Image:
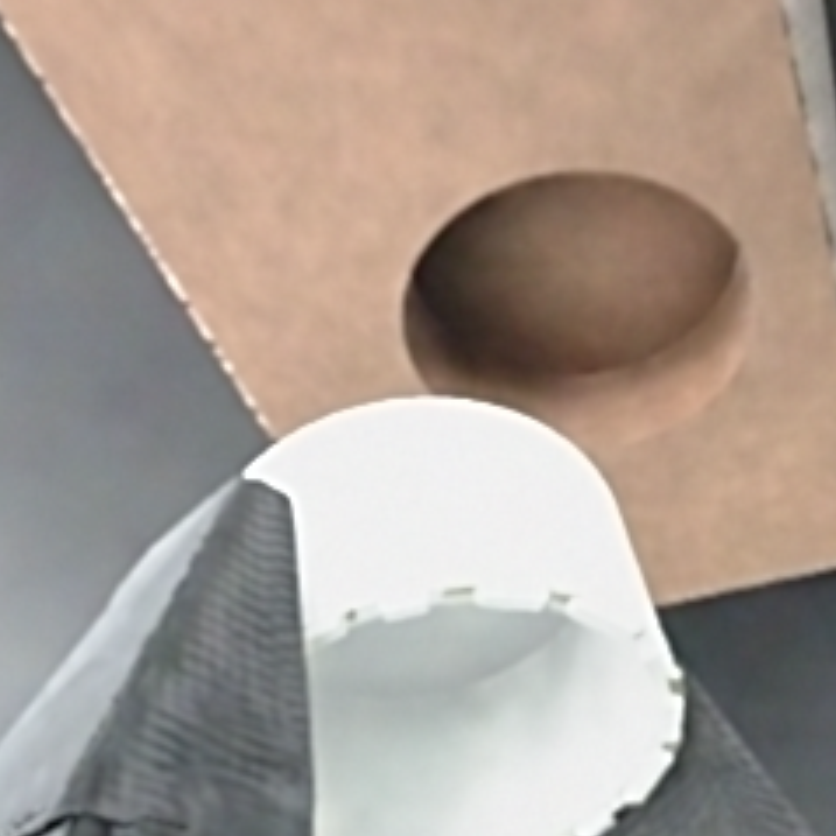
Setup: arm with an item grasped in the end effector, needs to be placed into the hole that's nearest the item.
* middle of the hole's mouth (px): (578, 323)
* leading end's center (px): (410, 554)
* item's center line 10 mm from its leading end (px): (429, 659)
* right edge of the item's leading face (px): (610, 528)
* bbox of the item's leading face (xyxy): [200, 391, 609, 687]
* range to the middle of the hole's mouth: 12.1 cm
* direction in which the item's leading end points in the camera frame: [-0.17, -0.68, 0.71]
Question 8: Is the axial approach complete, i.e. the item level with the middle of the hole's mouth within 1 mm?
no
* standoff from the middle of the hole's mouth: 29.1 mm
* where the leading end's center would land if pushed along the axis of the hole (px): (425, 303)
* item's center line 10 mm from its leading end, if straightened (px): (404, 666)
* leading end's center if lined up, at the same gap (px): (594, 574)
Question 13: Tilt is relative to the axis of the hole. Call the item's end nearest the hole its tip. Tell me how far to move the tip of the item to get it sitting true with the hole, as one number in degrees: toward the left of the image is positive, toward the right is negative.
-10°
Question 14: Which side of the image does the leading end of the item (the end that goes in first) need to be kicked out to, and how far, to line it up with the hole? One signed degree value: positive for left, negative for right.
-10°
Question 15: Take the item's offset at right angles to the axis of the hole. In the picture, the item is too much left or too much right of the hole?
Too much left
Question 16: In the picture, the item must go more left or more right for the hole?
More right
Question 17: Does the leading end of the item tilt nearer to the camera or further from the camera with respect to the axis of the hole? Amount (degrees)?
3 degrees further
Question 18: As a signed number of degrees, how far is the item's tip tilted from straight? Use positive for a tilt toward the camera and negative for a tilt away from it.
-3°
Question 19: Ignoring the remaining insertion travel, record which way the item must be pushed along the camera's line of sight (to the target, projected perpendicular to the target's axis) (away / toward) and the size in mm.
Away, 2.4 mm
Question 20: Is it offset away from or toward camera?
Toward
